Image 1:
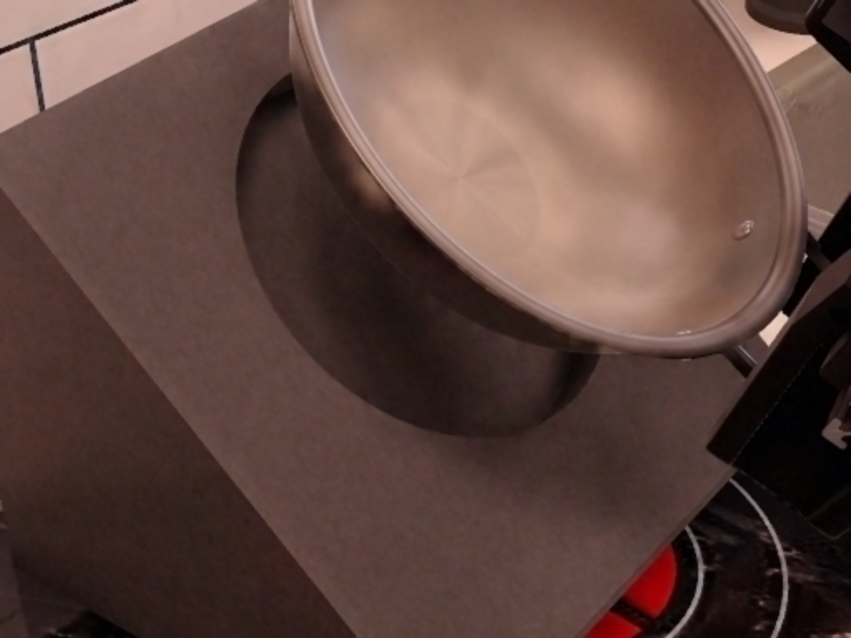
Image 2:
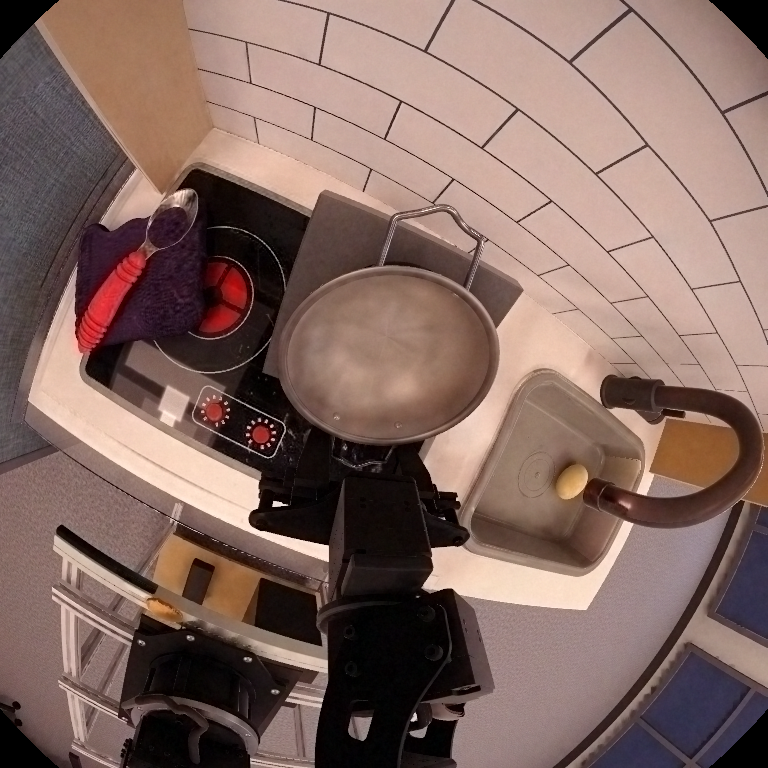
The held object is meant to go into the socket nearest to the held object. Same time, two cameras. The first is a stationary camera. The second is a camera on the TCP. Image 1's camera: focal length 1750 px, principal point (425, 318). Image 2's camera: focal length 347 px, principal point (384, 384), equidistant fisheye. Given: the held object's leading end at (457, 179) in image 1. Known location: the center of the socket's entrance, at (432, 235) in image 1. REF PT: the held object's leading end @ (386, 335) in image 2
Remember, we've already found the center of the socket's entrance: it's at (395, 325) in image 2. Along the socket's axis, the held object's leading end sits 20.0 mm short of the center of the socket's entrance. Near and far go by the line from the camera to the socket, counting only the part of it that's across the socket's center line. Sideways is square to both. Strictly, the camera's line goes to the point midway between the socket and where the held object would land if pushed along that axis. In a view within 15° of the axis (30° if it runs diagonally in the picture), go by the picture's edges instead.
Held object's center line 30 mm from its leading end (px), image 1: (564, 76)
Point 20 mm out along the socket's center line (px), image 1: (492, 181)
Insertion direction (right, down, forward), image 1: [-0.51, 0.42, 0.75]
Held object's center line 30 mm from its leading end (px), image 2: (389, 372)
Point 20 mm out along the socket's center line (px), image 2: (394, 345)
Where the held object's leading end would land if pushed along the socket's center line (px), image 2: (387, 316)
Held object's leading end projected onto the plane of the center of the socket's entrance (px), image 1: (398, 234)

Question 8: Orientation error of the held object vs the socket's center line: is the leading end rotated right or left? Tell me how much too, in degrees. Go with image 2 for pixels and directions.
Left, 5°

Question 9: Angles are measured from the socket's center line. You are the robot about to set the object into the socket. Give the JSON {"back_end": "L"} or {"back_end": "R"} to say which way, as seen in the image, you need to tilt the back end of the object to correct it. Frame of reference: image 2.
{"back_end": "L"}

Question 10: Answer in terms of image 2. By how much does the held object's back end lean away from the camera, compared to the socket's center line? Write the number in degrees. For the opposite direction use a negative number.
1

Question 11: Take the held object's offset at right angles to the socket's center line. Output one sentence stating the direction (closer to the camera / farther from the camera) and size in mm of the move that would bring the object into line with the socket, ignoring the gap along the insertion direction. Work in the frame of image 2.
Move it 5.8 mm farther from the camera.
